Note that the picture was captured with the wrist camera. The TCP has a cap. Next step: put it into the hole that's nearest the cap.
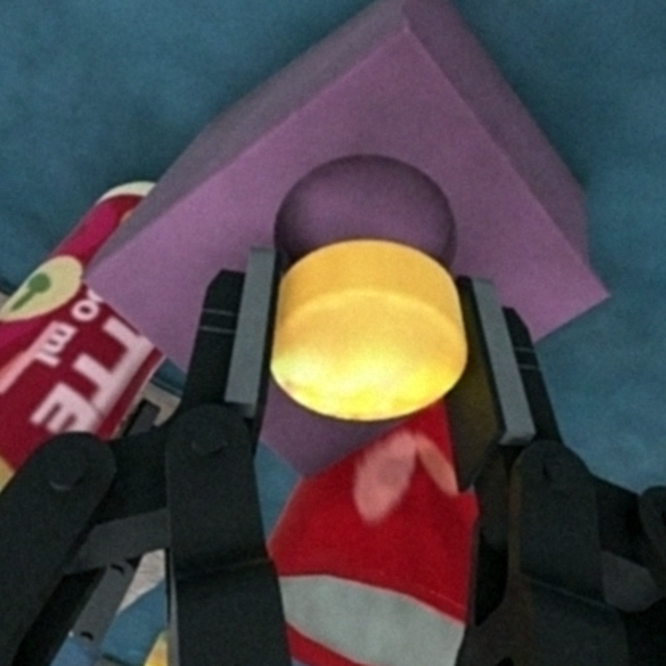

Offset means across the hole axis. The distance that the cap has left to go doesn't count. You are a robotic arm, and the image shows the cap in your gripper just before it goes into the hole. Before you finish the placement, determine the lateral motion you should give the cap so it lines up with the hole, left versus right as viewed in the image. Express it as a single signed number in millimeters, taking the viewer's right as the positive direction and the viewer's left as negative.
+1.0 mm

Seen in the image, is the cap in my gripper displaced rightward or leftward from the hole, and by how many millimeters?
Leftward, 1.0 mm

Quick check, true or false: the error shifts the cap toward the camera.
False

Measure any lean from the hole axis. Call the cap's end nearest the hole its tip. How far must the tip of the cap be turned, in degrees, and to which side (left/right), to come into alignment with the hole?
2 degrees, left

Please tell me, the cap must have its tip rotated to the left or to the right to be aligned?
To the left.

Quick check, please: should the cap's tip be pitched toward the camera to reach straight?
No
